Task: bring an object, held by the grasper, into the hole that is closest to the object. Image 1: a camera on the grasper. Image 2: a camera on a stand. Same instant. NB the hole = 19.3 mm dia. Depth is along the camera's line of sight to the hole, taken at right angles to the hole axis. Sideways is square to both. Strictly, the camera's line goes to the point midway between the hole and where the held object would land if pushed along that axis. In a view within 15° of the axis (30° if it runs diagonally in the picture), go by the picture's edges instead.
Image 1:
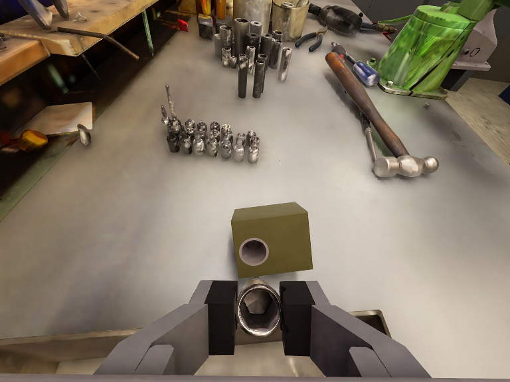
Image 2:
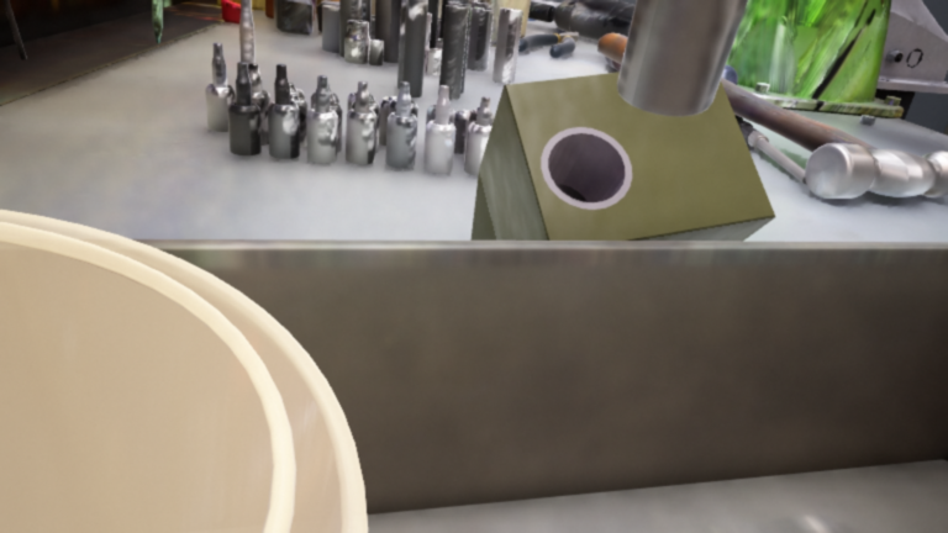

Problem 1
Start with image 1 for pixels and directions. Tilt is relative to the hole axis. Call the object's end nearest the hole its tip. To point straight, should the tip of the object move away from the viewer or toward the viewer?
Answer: toward
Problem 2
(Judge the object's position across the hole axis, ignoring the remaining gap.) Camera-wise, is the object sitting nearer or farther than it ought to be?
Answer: farther
